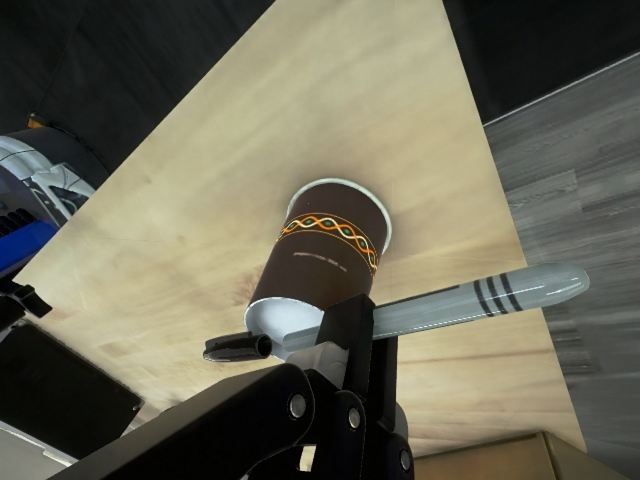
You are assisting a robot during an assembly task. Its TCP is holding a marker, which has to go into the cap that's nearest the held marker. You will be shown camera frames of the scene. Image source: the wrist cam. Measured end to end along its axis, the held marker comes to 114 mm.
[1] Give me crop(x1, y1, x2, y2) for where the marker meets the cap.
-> crop(220, 290, 350, 420)
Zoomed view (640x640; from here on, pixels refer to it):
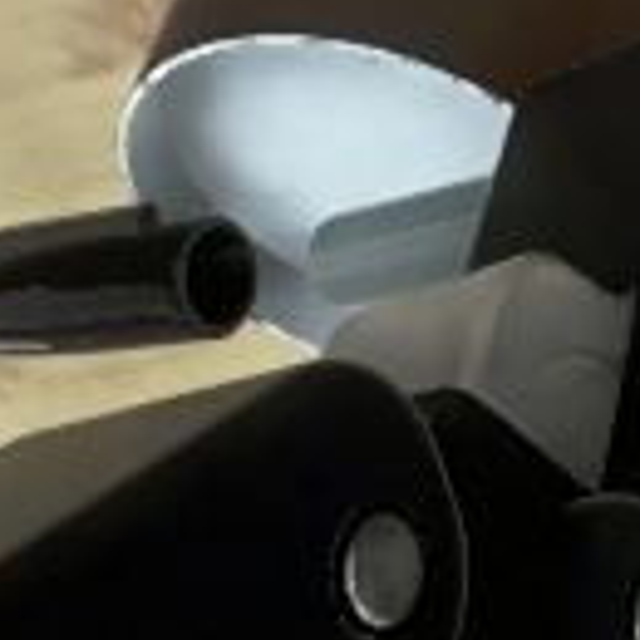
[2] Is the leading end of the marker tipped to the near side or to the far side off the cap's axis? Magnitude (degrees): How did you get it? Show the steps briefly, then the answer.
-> If it were straight, the marker would be seen about 50° from end-on
It's seen about 40° from end-on
Its rear end leans 50 - 40 = 10° to the near side, so its leading end points to the far side
Answer: Far side, 10°
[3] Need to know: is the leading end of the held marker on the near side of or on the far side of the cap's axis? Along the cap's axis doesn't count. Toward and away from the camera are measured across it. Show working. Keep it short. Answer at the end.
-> Leading end at [343, 260], cap at [219, 275]
Gap along the axis ≈ 19.7 mm
Pushed straight in, it lands at [204, 279]
Its miss has a component of 15.2 px to the near side
Scale that way ≈ 6.66 px/mm
Offset = 15.2 / 6.66 = 2.3 mm
Answer: Near side
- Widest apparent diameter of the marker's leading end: 93 px
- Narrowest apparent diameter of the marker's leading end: 67 px
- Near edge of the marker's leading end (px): [308, 265]
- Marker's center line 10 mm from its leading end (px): [409, 244]
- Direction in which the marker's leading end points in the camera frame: [-0.71, 0.38, 0.59]
